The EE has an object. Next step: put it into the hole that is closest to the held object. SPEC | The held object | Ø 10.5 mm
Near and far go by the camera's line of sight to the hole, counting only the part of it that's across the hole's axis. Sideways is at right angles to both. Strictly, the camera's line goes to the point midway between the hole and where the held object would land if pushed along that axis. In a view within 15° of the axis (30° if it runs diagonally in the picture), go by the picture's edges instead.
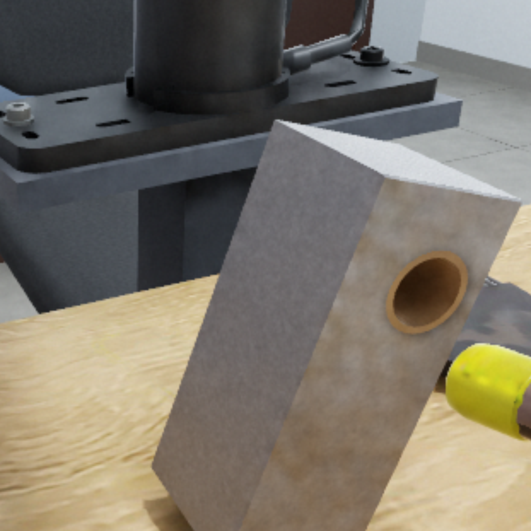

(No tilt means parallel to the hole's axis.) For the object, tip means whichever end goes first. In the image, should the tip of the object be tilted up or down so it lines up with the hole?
up

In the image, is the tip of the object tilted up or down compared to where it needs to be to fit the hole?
down

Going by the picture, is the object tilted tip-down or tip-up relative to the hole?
tip-down

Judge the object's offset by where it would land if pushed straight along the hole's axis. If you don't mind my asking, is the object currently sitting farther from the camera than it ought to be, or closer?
closer

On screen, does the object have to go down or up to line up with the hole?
Up

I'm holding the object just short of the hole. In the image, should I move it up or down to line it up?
up

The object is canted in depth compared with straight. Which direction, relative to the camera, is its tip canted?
Toward the camera
